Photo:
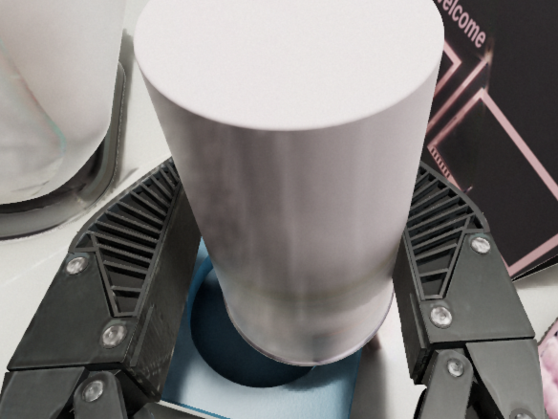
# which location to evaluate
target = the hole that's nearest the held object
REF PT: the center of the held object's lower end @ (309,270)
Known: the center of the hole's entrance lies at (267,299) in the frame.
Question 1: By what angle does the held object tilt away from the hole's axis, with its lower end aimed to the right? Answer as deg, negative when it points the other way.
+11.8
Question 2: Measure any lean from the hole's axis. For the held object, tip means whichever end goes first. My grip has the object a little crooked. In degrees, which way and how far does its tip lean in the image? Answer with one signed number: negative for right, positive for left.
-11.8°
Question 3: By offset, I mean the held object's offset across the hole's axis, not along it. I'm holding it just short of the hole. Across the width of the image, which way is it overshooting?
To the right.
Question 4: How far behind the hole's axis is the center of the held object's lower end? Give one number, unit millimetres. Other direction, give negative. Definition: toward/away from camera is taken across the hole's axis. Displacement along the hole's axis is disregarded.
+6
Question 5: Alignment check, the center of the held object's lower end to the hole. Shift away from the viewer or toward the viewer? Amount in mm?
toward, 6 mm
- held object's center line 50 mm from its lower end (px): (304,211)
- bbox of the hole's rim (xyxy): [187, 228, 341, 387]
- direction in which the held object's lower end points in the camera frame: [-0.02, 0.60, 0.80]
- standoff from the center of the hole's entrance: 36 mm
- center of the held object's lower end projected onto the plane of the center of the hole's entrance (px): (296,297)
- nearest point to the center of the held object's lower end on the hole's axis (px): (275,272)
